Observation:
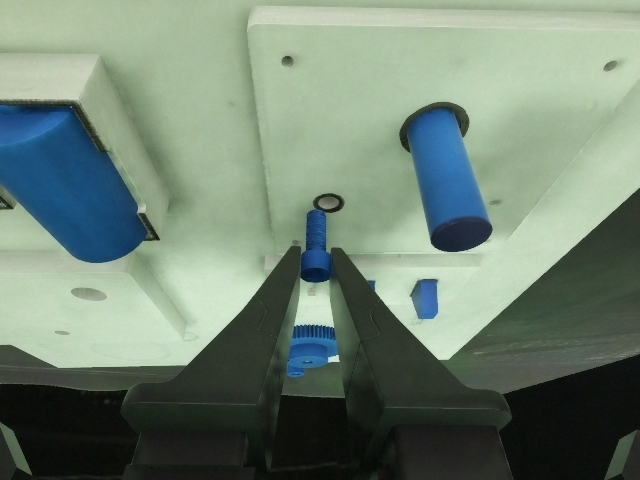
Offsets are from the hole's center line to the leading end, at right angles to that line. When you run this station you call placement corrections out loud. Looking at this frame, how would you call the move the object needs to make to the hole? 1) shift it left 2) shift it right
2
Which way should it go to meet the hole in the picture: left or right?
Right
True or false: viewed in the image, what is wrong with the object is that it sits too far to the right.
False
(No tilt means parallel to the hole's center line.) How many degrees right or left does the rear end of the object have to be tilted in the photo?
2° right.
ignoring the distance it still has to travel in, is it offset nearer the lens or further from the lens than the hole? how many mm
further from the lens, 4 mm
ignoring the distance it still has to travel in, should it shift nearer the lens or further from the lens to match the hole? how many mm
nearer the lens, 4 mm
